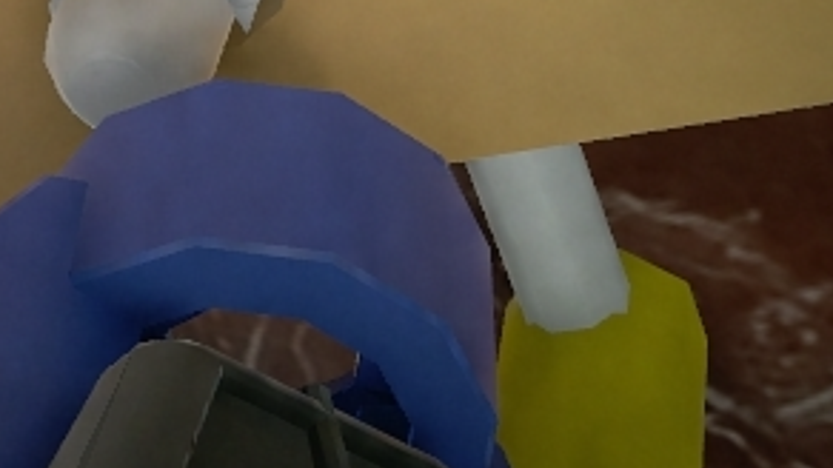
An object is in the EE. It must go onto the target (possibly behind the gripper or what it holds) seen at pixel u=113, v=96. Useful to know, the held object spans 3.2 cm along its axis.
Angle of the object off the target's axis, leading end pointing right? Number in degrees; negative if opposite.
-7
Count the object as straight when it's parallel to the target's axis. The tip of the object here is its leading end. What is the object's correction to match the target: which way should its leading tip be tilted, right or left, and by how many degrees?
Right, 7 degrees
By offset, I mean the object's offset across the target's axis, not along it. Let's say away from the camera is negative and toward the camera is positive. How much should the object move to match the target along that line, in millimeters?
-2.7 mm
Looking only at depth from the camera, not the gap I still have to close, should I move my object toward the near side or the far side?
Toward the far side.
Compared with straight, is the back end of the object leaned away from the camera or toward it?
Toward the camera
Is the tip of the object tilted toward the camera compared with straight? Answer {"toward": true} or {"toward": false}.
{"toward": false}
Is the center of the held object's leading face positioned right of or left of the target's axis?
right
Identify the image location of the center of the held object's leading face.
[257, 261]
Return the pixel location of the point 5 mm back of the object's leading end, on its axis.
[251, 330]
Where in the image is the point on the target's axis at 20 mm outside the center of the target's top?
[5, 351]
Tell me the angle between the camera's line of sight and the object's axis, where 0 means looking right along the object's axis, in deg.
39°
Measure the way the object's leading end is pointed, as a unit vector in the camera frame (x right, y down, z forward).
[0.15, -0.52, 0.84]
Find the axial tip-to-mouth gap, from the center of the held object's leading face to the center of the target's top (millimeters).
11.3 mm
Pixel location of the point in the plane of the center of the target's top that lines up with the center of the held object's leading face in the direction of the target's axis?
[299, 122]
